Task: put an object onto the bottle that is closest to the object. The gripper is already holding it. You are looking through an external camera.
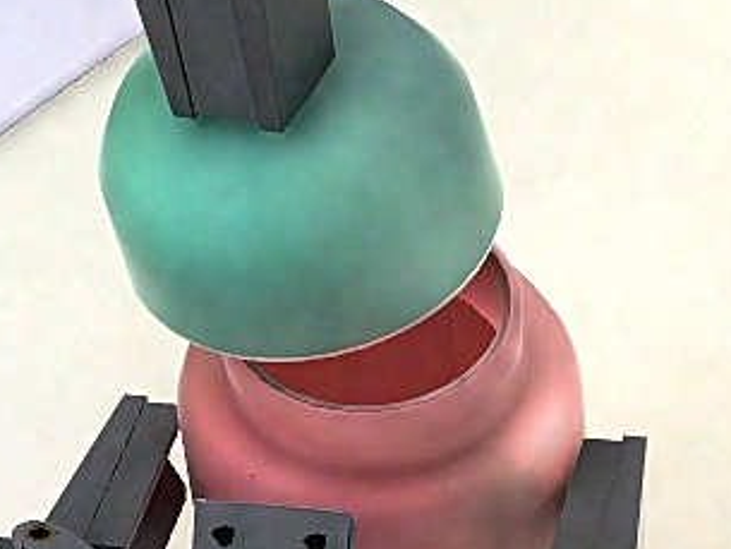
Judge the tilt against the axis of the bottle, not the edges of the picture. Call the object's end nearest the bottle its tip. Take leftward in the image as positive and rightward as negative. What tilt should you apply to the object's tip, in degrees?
8°
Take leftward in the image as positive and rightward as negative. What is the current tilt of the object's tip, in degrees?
-8°
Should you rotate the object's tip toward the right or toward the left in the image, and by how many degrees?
Toward the left, 8°
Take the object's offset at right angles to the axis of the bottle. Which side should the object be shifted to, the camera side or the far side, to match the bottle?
The camera side, 14.7 mm.
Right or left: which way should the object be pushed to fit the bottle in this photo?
It should be pushed to the right.
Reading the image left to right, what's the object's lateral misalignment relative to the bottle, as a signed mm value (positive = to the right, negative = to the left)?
-8.1 mm
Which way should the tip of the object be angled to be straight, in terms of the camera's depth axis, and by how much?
Away from the camera, 5°
